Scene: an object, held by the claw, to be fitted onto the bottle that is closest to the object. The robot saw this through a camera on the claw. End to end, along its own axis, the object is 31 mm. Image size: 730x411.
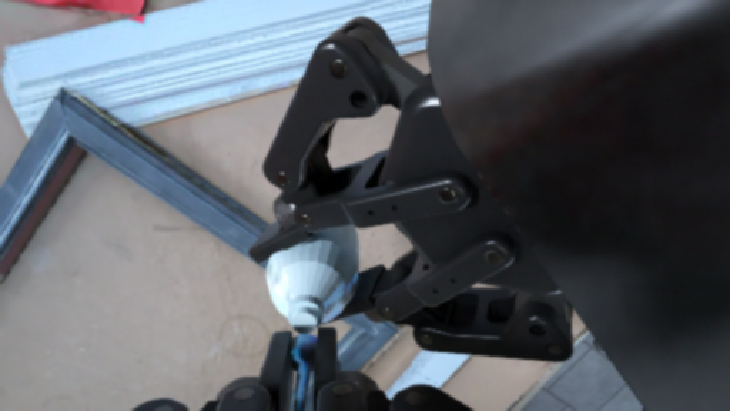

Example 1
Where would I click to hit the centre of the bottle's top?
[304, 323]
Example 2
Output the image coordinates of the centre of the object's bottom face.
[305, 349]
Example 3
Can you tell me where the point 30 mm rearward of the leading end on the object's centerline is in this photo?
[297, 409]
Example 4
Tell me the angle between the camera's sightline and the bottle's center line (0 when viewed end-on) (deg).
34.9°
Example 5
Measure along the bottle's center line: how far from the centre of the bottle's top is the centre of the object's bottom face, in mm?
2.8 mm
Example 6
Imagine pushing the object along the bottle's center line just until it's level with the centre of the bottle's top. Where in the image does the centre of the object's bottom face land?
[306, 344]
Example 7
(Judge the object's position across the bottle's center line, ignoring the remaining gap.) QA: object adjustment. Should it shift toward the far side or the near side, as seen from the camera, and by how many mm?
Near side, 9.0 mm
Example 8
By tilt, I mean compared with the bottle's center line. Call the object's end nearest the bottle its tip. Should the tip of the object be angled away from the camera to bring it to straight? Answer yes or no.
no
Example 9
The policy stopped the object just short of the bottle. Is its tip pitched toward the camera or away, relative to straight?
Its tip is pitched away from the camera.
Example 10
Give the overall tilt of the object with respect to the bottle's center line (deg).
4.3°
